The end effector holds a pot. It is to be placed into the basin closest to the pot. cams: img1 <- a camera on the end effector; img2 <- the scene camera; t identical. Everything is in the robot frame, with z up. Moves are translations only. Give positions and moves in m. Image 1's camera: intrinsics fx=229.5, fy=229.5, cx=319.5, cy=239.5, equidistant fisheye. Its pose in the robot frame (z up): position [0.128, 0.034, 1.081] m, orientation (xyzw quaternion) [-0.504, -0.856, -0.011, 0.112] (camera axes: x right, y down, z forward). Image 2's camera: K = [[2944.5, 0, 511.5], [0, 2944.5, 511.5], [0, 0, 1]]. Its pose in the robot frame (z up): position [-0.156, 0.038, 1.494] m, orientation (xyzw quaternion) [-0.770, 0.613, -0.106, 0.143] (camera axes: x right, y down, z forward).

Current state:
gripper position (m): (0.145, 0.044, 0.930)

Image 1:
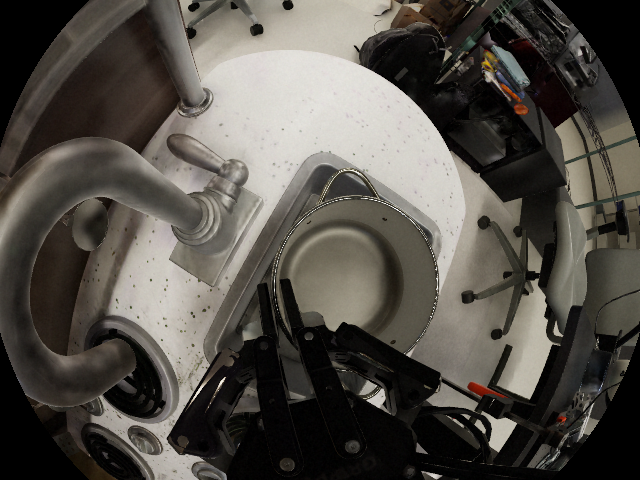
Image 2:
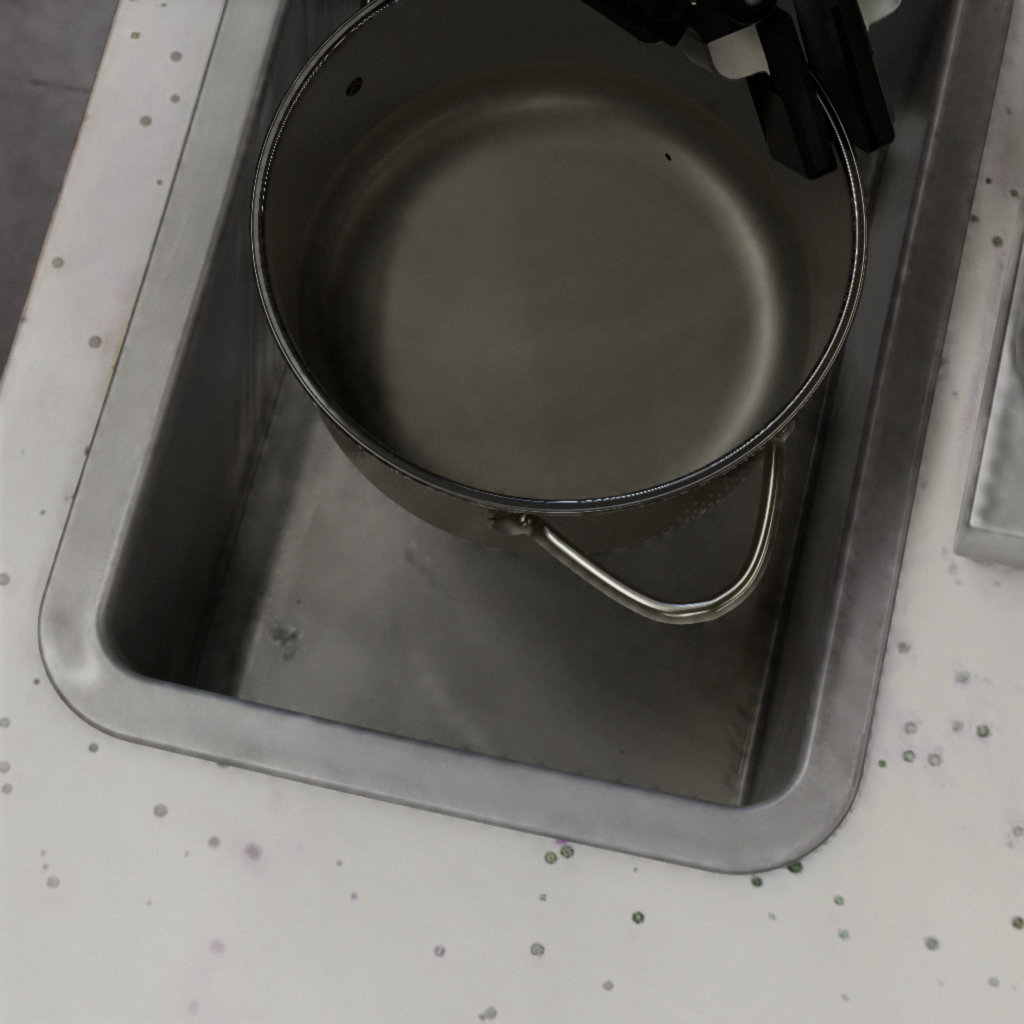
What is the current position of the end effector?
(0.145, 0.044, 0.930)

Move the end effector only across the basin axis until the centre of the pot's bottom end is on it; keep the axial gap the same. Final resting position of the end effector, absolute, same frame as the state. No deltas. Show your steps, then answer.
Now at (0.145, 0.044, 0.930)
Move by (0.011, 0.004, 0.000)
x: 0.145 + 0.011 = 0.156
y: 0.044 + 0.004 = 0.048
z: 0.930 + 0.000 = 0.930
Answer: (0.156, 0.048, 0.930)

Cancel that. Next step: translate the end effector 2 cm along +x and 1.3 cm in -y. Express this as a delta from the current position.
(0.020, -0.013, 0.000)
